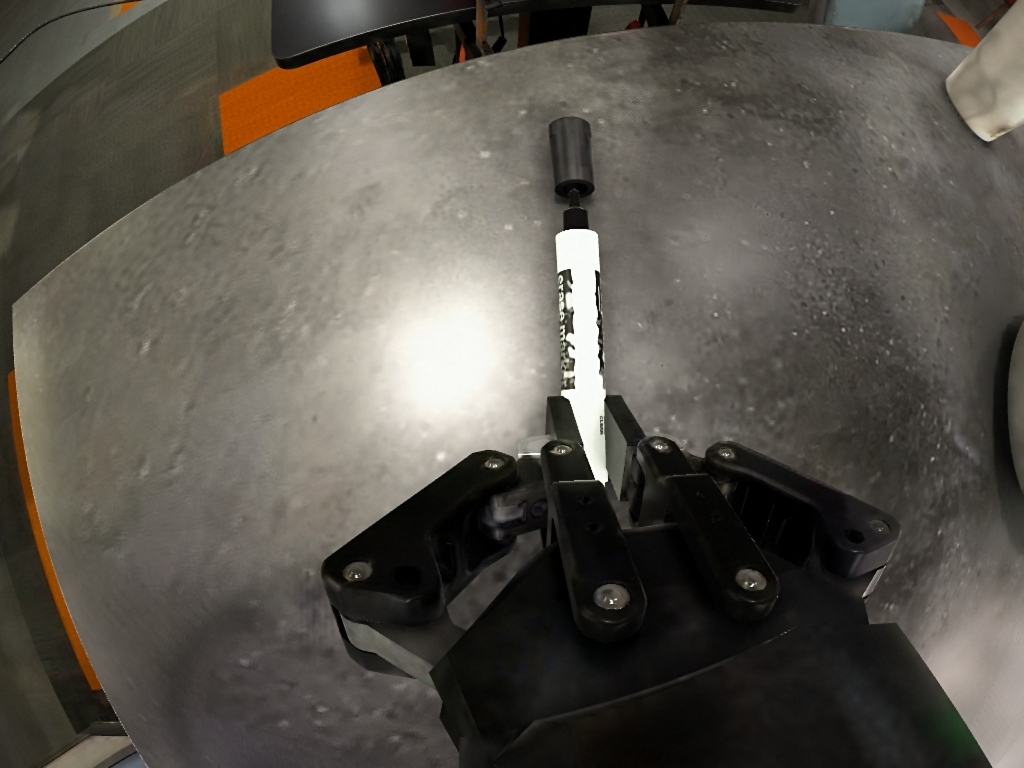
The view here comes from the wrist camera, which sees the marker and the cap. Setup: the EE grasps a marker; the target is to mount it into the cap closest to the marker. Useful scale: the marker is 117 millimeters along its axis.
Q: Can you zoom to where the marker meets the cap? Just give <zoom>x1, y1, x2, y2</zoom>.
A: <zoom>510, 160, 630, 280</zoom>
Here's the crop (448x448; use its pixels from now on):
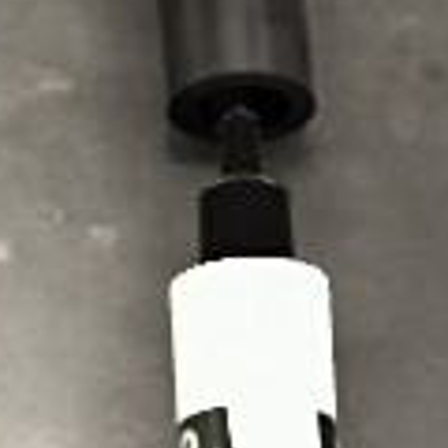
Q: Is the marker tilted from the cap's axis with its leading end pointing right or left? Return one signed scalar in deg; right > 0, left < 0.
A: 1
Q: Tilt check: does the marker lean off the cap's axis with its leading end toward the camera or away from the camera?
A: Toward
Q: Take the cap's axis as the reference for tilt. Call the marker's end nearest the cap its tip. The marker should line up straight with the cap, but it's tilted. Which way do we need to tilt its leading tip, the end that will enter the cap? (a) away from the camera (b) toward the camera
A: a
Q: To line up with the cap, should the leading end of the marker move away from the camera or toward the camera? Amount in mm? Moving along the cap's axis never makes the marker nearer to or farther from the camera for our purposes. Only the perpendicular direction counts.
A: Away, 5.2 mm
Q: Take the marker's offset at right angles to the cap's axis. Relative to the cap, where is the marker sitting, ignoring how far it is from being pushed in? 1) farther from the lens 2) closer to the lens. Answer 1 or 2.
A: 2
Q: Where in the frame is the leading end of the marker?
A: (237, 105)
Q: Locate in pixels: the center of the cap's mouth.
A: (241, 109)
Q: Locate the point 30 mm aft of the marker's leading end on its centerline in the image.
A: (253, 370)
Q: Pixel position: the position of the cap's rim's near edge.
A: (239, 84)
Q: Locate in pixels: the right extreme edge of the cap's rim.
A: (291, 106)
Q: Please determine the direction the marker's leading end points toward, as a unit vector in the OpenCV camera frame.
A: [-0.02, -1.00, 0.08]
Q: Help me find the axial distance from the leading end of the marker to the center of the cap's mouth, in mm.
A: 2.5 mm
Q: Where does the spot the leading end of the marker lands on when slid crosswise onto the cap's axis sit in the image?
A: (243, 129)
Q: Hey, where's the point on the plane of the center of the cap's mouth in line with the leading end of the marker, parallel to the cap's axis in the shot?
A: (235, 85)
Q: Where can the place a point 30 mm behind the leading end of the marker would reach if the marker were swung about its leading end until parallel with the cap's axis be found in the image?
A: (257, 366)
